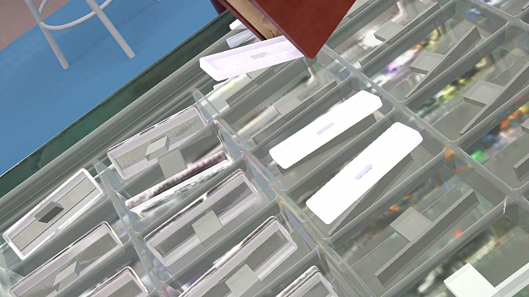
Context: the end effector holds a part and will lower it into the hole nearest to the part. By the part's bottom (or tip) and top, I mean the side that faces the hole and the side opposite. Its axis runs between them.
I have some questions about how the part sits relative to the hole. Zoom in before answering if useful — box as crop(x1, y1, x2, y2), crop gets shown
crop(170, 0, 400, 230)
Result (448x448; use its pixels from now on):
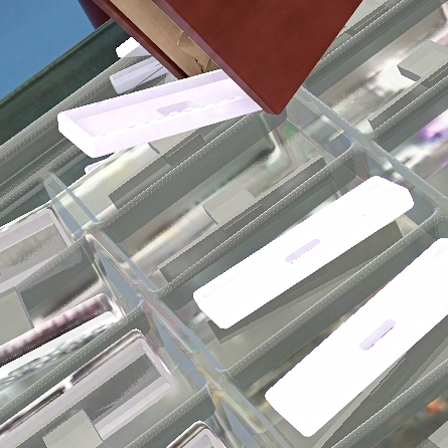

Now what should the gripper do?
Swing the part's top 24° to the left and 9° nearer to the camera, pivoting on its bottom. Roll it 4° clockwise, as seen from its top. Shift the part 2 mm further from the camera. Then guide it straight in.

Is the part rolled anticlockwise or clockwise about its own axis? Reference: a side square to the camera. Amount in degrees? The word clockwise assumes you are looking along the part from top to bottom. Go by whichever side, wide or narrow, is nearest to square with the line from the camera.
Anticlockwise, 28°

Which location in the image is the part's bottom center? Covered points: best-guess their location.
(176, 116)

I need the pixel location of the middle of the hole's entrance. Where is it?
(223, 187)

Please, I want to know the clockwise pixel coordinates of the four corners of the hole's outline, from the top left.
(99, 229), (287, 90), (354, 142), (153, 292)

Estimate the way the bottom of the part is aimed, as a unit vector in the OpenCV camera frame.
[0.04, 0.84, 0.54]

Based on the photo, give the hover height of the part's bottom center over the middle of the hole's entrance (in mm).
19 mm

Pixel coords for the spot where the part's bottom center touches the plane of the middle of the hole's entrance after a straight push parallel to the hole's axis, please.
(221, 195)

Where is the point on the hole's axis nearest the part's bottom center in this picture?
(178, 107)

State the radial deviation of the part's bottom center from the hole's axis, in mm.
2 mm
